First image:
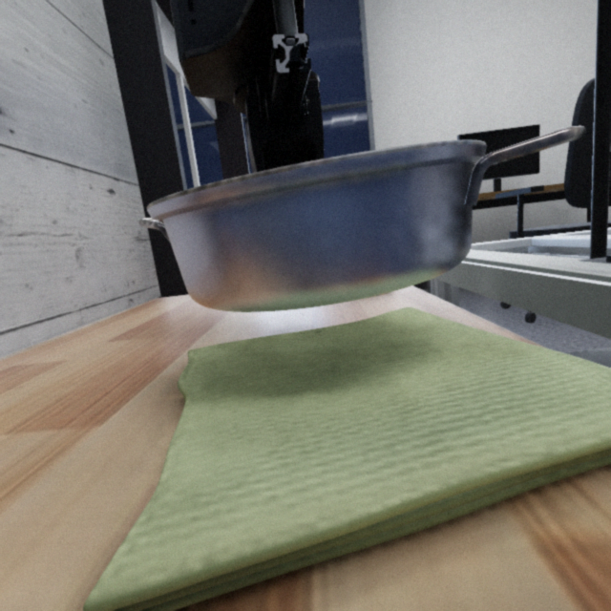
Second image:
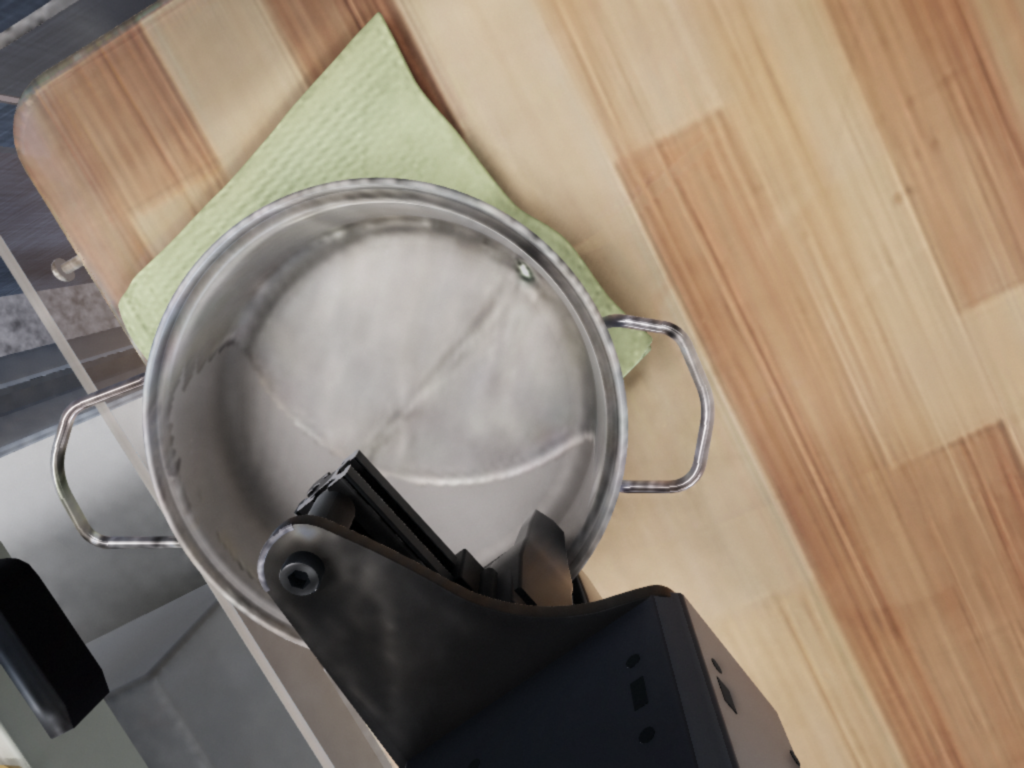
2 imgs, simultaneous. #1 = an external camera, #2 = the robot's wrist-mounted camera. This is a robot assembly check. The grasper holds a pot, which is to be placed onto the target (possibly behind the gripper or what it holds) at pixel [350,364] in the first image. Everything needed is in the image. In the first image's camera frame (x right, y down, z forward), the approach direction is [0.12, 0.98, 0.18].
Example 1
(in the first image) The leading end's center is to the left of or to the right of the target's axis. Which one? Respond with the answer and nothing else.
left

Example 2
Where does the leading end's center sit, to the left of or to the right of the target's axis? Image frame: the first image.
left

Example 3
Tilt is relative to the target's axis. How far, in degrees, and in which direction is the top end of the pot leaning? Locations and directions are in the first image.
3.1° to the left

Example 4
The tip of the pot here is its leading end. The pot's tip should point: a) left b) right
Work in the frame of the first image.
a

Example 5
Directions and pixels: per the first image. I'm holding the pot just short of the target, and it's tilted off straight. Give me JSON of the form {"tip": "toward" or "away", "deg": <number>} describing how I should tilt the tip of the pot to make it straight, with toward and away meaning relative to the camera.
{"tip": "toward", "deg": 4.2}

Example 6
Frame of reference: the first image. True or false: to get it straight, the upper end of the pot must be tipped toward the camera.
False

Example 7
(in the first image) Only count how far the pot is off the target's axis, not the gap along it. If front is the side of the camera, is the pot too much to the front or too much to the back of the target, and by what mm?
Too much to the back, 19 mm.

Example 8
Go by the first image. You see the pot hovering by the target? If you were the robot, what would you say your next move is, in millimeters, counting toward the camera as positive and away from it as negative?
+19 mm
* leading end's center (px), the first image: (326, 274)
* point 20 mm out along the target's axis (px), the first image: (343, 297)
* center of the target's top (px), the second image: (381, 327)
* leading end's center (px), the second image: (408, 407)
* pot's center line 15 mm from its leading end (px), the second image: (395, 417)
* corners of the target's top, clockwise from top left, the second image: (374, 11), (678, 340), (383, 600), (97, 316)
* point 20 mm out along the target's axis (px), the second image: (361, 339)
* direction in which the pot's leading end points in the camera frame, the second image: [0.07, -0.12, 0.99]
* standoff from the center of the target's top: 25 mm
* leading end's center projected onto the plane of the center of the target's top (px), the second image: (428, 384)
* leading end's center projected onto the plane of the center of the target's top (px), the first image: (334, 346)

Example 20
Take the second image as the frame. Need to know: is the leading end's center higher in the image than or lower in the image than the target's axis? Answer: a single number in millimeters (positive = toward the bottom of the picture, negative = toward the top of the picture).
15

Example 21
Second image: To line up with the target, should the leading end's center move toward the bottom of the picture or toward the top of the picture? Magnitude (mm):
15 mm up
